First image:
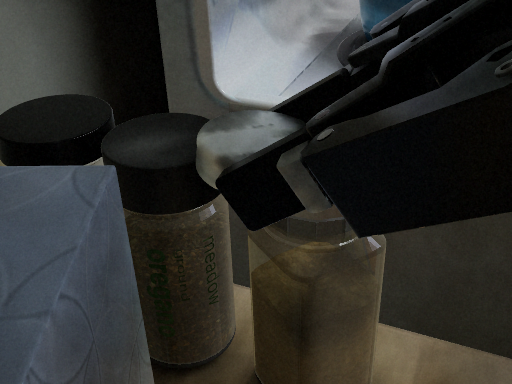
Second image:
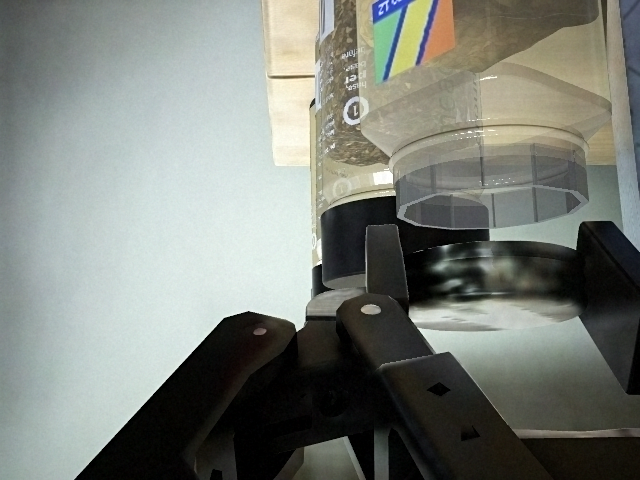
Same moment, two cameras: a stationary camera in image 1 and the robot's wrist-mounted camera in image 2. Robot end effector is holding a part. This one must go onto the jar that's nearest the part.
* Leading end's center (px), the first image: [258, 165]
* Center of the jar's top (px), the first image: [316, 191]
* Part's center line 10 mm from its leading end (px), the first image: [260, 140]
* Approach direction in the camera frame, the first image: [0.02, 0.85, 0.53]
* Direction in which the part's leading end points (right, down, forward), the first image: [-0.06, 0.83, 0.55]
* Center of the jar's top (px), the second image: [489, 210]
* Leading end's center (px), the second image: [484, 266]
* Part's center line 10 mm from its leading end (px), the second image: [487, 309]
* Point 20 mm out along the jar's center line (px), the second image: [495, 307]
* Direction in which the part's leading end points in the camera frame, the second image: [0.00, -0.96, 0.28]
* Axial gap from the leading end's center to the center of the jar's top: 0.008 m
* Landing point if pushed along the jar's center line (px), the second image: [482, 230]
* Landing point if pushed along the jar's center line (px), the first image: [258, 185]
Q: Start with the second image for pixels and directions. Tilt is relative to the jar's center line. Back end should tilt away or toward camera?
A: away
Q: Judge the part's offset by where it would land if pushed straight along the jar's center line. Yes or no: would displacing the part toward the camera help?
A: Yes
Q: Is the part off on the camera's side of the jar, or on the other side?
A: the other side
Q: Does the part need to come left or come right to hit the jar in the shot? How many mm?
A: Right, 2 mm
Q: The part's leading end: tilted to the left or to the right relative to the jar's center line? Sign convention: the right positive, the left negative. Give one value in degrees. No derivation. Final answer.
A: -1
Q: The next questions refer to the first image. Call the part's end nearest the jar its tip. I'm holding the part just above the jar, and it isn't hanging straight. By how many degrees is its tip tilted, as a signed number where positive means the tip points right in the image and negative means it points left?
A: -5°
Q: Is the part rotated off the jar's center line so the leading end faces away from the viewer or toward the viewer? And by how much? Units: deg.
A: 1 degree away
